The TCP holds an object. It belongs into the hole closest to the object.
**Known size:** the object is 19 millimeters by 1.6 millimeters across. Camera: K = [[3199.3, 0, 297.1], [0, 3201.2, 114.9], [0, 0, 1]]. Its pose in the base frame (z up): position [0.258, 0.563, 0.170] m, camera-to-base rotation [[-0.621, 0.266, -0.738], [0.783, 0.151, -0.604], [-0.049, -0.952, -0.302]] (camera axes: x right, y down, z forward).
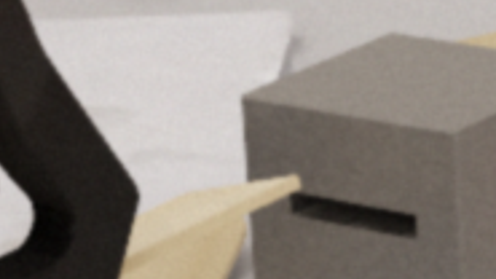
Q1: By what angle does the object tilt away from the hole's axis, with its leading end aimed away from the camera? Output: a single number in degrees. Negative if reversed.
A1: -1
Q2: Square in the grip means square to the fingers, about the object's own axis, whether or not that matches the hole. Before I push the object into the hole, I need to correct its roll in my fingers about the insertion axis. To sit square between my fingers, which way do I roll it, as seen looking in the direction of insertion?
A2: Clockwise
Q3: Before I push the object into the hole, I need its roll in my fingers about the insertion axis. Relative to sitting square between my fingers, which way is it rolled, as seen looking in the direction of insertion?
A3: Counterclockwise
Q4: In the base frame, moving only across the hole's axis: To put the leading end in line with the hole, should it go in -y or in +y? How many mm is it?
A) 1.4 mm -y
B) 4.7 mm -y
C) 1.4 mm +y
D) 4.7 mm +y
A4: A
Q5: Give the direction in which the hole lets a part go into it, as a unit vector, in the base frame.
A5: [-1.00, 0.00, 0.00]
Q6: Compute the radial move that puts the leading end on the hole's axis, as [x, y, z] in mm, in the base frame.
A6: [0.0, -1.4, -10.7]
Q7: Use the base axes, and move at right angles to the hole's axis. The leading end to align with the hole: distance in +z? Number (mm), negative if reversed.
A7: -10.7
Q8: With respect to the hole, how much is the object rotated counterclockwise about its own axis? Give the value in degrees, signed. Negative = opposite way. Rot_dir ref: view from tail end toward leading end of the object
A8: 16
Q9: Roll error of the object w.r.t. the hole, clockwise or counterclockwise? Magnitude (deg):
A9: 16° counterclockwise
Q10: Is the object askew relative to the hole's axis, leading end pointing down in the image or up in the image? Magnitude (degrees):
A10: 1° up
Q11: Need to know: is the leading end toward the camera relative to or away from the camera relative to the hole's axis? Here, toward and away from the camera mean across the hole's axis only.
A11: toward
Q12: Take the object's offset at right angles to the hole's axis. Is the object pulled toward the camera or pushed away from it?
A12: pulled
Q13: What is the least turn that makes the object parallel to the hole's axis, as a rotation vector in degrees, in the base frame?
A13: [0, -1, 0]
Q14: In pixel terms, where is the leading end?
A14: x=243, y=189
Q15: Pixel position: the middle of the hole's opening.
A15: x=352, y=215
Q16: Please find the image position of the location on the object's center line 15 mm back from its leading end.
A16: x=164, y=228
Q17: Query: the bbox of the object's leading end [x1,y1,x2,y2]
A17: [186, 175, 301, 204]
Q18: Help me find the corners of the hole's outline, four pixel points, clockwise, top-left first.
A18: x=289, y=191, x=416, y=215, x=417, y=239, x=291, y=215
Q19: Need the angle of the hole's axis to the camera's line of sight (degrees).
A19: 42
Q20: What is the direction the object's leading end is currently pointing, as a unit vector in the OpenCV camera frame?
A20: [0.62, -0.29, 0.73]
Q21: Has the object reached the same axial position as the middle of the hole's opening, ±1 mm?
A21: no
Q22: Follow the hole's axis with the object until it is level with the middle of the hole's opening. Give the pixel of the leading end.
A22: x=357, y=138
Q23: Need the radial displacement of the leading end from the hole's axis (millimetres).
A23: 10.8
